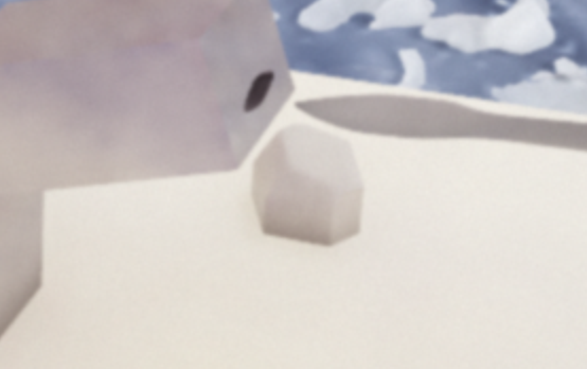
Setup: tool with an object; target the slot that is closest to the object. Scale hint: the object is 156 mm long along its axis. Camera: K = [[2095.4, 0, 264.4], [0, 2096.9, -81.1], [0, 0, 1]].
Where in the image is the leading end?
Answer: (294, 103)
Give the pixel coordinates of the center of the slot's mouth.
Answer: (258, 90)
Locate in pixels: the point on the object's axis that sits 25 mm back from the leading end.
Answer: (547, 134)
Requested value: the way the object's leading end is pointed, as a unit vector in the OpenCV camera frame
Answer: [-0.87, -0.06, 0.49]
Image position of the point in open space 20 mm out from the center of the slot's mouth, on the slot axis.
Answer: (462, 65)
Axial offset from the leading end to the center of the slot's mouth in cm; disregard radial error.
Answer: 0.3 cm
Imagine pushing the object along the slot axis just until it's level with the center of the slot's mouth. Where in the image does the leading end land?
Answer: (263, 107)
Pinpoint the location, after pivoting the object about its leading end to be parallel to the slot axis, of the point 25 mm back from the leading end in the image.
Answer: (554, 73)
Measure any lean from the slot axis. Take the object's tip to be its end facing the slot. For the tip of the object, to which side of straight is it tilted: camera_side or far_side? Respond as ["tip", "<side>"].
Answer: ["tip", "far_side"]
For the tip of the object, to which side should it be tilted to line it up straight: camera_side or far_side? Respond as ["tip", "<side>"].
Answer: ["tip", "camera_side"]
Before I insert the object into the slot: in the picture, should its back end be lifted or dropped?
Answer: Lifted
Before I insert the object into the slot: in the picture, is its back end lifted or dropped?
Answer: Dropped
